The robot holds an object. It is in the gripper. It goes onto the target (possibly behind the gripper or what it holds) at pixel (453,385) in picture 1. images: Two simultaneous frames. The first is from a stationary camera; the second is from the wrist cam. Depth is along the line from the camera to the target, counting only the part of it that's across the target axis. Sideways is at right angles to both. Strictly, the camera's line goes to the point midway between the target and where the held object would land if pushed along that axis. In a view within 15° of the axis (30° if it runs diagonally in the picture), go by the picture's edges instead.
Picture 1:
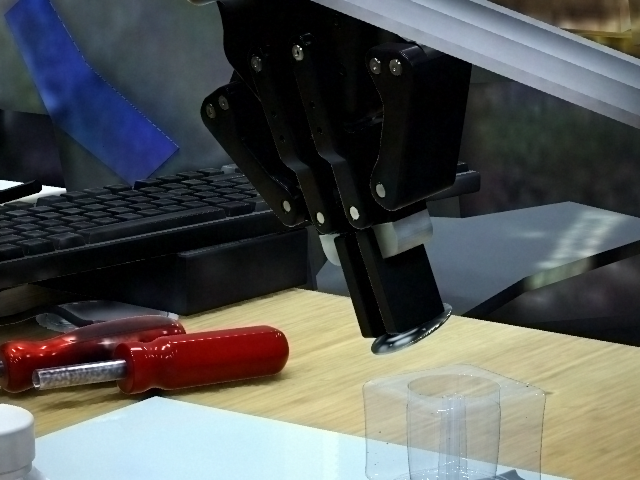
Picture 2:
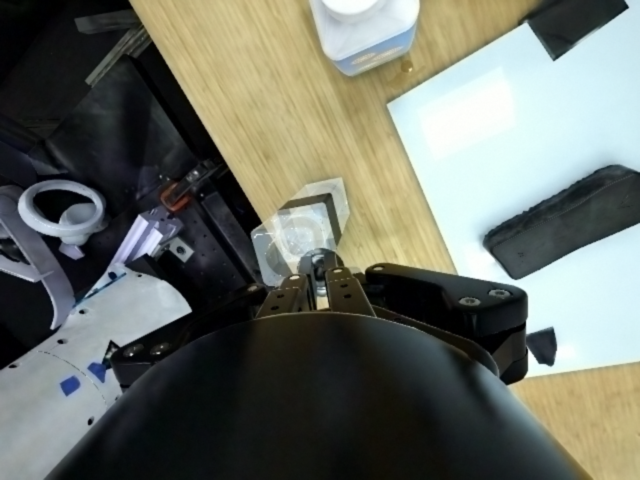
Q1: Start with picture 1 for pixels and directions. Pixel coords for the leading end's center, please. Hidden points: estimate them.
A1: (412, 330)

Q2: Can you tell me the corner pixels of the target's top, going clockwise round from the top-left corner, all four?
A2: (358, 380), (466, 361), (551, 390), (440, 412)

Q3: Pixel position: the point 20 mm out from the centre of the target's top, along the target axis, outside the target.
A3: (454, 328)

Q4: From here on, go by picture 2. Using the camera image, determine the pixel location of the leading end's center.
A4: (320, 272)

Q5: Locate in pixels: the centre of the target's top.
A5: (285, 259)

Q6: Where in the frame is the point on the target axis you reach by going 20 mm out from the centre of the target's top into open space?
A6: (275, 274)

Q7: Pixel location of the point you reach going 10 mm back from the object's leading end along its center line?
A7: (320, 274)

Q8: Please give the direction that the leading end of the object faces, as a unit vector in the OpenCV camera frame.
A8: [0.04, 0.03, 1.00]

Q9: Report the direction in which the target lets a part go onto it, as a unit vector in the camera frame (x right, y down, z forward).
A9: [0.22, -0.42, 0.88]

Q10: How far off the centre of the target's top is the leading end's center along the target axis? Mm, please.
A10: 12.9 mm

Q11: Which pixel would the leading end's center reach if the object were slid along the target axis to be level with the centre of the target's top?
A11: (325, 262)

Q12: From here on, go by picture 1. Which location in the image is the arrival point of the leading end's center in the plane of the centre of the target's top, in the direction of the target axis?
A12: (411, 366)

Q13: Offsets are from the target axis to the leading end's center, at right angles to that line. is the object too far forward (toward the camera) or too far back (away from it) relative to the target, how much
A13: too far back, 24.5 mm

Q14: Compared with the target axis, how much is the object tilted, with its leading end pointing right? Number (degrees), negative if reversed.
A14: +28

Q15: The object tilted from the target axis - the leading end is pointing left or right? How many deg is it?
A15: Right, 28°

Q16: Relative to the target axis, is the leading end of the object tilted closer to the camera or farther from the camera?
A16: Farther

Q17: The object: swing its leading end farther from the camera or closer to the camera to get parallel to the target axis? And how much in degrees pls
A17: Closer, 5°

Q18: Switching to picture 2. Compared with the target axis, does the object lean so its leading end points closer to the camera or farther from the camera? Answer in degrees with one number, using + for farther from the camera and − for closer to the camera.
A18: +29

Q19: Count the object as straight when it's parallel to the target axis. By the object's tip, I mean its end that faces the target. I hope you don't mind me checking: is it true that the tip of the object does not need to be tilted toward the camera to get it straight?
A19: No
